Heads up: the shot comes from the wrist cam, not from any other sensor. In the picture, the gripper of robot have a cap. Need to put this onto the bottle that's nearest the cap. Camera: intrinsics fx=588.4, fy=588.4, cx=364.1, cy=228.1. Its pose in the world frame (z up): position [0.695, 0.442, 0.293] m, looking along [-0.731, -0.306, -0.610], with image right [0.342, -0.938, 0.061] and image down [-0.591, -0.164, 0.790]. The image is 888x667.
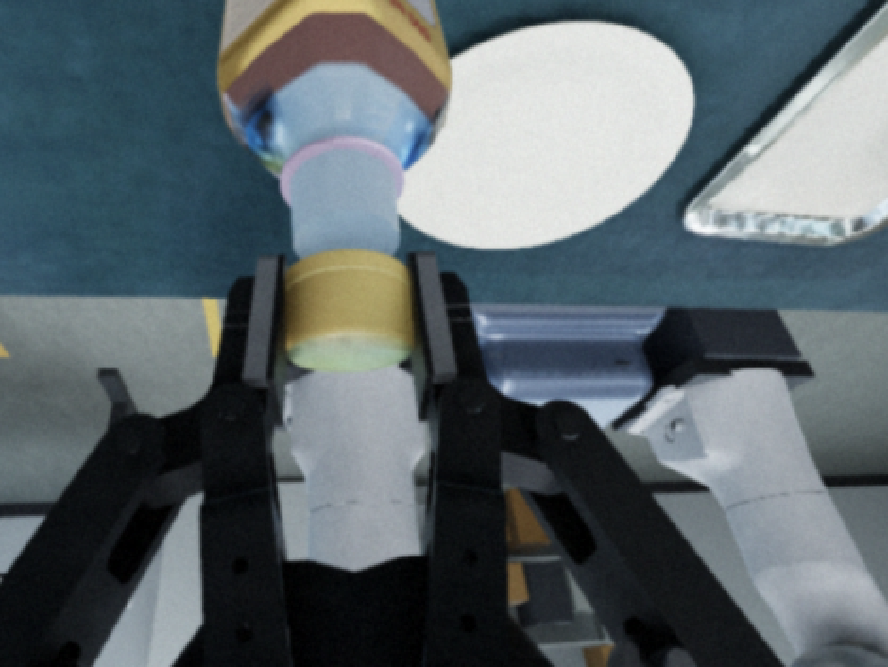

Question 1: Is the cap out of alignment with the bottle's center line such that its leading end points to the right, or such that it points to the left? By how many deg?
right, 0.9 deg
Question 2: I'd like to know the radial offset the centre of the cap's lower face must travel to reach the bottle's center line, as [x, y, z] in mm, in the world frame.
[8.8, 2.9, 0.0]
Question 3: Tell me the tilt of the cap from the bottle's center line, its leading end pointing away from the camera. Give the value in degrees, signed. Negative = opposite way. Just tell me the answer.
-7.8
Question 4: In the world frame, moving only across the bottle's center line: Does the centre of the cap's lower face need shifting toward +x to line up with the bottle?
yes
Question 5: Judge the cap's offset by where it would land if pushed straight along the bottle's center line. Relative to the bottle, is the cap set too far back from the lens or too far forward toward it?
Too far back from the lens, 9 mm.
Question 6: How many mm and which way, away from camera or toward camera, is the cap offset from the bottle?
9 mm away from the camera.
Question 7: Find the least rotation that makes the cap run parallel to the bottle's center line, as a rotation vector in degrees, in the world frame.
[-2, 8, 0]
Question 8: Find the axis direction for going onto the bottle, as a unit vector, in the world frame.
[0.00, 0.00, -1.00]
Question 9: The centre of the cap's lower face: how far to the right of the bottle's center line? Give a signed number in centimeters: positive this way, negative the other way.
0.0
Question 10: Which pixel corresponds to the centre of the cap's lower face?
(346, 277)
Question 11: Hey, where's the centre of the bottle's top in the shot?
(346, 243)
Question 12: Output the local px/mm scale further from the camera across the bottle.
2.3
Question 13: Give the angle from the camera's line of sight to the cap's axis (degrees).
64.8 deg
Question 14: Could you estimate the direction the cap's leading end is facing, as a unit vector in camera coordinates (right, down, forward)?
[-0.05, -0.87, 0.50]
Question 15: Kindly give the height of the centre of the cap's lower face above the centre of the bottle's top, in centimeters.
0.4 cm
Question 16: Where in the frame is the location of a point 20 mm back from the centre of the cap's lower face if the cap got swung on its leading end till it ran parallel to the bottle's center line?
(350, 347)
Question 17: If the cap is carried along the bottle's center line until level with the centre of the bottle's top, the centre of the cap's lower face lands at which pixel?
(346, 264)
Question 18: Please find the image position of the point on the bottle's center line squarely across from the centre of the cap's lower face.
(347, 257)
